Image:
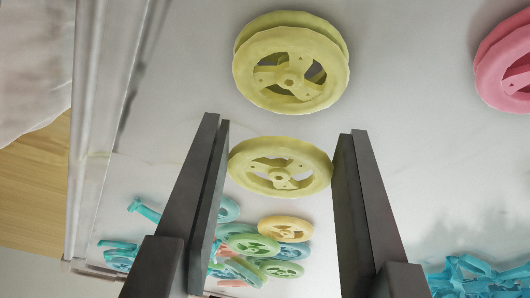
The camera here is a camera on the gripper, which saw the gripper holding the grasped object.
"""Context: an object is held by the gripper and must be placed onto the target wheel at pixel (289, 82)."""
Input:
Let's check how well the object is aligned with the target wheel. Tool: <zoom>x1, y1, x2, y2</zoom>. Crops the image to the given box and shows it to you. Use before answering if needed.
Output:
<zoom>160, 0, 370, 210</zoom>
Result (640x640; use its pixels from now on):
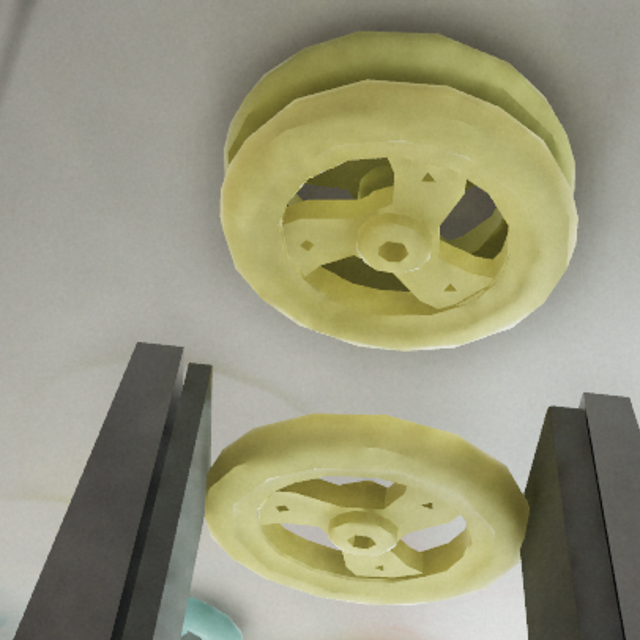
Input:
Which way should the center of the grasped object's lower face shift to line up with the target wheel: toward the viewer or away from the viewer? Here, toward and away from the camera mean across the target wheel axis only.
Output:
toward
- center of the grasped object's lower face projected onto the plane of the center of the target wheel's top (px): (379, 388)
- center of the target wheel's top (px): (394, 252)
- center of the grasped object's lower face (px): (367, 495)
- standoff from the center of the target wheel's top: 12 mm
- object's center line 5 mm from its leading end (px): (361, 542)
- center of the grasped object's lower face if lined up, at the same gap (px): (380, 368)
